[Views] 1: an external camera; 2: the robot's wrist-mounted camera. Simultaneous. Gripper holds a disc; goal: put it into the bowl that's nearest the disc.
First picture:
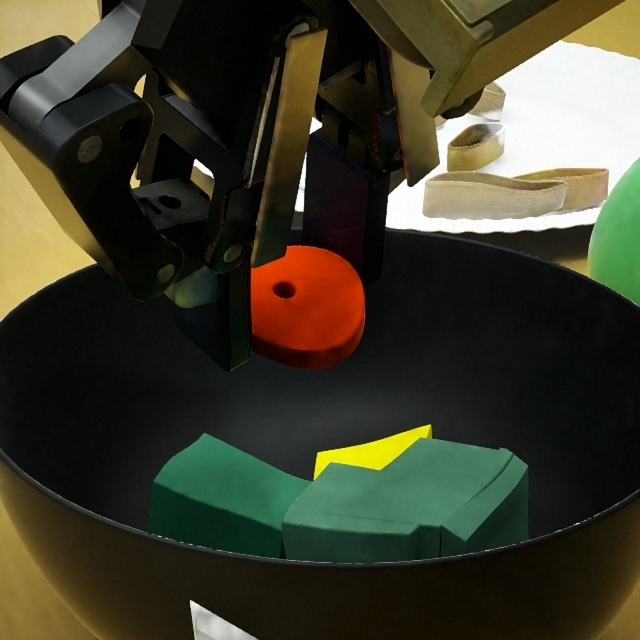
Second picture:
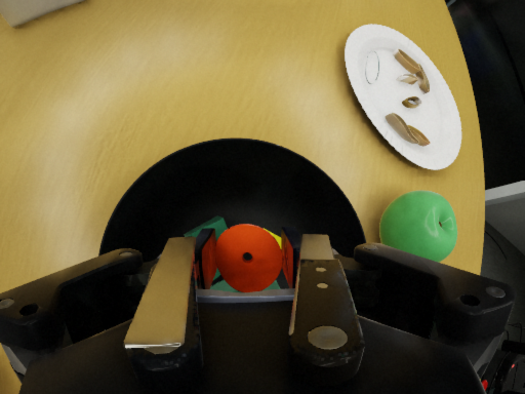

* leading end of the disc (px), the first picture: (294, 318)
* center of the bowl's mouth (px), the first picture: (332, 368)
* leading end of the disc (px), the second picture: (249, 257)
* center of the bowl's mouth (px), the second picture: (246, 282)
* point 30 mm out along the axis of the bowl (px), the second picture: (261, 291)
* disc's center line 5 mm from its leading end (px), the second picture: (248, 260)
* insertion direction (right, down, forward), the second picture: [-0.27, 0.18, 0.95]
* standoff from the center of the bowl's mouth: 7.6 mm
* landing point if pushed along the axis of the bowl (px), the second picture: (246, 257)
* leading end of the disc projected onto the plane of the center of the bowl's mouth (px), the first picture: (293, 346)

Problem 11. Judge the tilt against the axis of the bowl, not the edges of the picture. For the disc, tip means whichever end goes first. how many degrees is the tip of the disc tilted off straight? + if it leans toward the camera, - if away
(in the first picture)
-20.4°

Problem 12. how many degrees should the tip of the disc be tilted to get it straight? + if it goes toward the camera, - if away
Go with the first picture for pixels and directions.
+20.4°

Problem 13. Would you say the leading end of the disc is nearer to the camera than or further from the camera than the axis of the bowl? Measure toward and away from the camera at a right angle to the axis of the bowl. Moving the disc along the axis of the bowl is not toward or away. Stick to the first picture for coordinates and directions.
further

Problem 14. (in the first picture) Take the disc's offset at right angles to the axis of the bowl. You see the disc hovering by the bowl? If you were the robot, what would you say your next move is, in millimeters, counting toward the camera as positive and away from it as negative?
+11.0 mm

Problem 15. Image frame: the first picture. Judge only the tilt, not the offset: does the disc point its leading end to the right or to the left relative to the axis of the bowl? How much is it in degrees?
1.2 degrees right
